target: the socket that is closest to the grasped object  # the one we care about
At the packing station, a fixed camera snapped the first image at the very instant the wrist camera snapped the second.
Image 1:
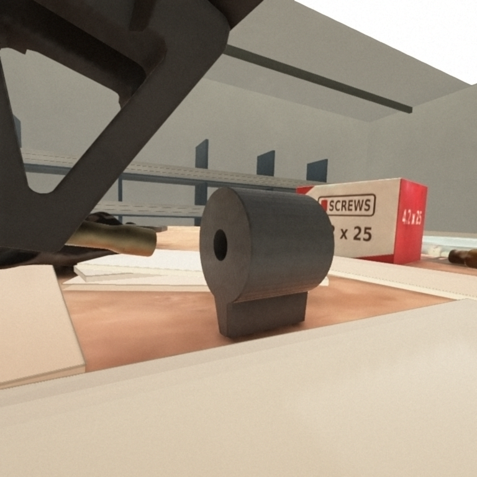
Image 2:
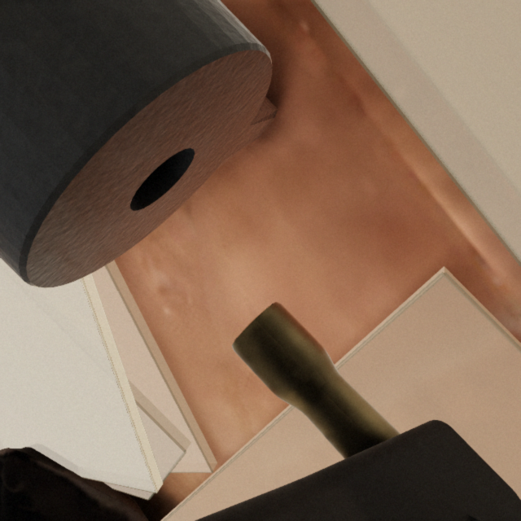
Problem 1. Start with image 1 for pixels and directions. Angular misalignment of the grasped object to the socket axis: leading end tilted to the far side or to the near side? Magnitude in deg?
Far side, 9°
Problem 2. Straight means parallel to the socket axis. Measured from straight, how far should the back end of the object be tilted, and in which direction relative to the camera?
9°, away from the camera
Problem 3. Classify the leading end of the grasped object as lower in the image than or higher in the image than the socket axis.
Higher
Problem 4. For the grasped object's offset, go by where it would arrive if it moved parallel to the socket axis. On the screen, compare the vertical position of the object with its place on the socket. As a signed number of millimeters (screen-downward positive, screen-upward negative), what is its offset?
-1.3 mm
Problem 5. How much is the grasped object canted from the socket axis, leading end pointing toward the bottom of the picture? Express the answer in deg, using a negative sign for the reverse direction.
9
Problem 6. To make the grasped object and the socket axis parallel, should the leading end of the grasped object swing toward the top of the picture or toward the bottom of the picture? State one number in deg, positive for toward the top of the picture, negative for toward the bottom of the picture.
9
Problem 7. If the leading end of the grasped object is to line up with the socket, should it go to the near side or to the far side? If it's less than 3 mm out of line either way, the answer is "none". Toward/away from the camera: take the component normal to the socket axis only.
Near side
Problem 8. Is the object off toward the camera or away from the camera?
away from the camera
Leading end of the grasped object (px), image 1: (152, 243)
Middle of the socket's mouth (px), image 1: (220, 245)
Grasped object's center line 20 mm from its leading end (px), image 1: (89, 234)
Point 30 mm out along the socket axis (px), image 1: (137, 247)
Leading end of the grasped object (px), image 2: (253, 322)
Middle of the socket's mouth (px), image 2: (163, 180)
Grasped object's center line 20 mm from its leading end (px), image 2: (351, 424)
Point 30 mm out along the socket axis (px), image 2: (309, 329)
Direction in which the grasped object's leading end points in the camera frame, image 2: [-0.70, -0.69, 0.20]
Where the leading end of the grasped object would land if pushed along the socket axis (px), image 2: (141, 209)
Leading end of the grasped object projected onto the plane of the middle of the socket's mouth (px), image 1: (213, 242)
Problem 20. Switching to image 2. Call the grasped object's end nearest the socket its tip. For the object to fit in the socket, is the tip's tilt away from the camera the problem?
Yes
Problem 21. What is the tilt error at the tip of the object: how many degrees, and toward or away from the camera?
13° away from the camera
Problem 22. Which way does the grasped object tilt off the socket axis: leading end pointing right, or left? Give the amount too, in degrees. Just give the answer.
0°
